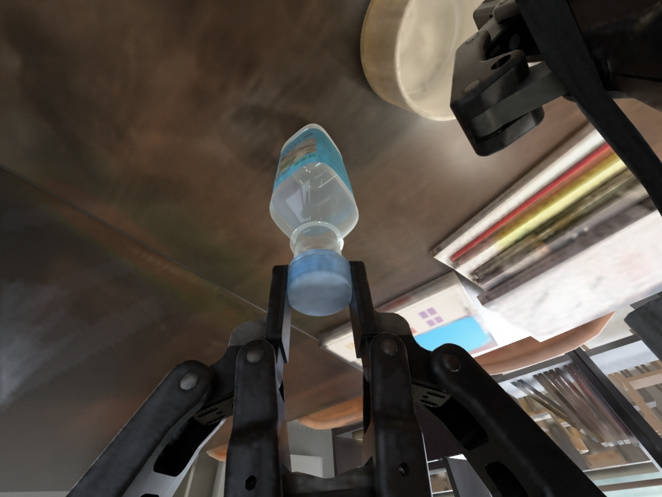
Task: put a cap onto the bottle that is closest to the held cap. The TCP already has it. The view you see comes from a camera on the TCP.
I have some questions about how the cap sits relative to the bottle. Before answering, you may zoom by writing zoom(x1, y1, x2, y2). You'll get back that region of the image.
zoom(270, 210, 390, 330)
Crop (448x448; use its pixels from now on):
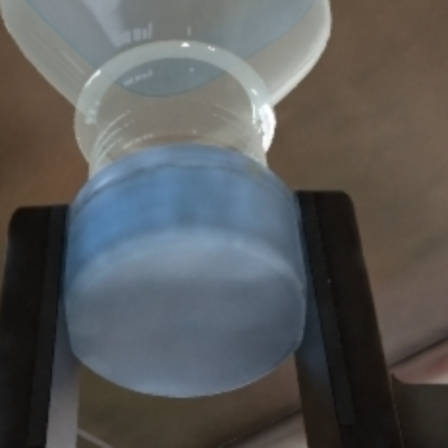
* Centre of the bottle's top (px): (179, 196)
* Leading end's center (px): (184, 232)
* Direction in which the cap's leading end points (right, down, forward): [-0.06, -0.63, 0.78]
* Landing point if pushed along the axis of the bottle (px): (180, 166)
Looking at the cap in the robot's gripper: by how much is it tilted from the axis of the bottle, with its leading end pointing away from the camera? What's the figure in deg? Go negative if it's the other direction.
3
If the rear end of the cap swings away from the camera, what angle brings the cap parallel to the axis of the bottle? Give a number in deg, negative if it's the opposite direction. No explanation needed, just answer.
3
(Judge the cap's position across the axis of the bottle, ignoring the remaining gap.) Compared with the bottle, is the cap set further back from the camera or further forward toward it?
Further forward
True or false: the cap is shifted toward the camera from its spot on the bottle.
True
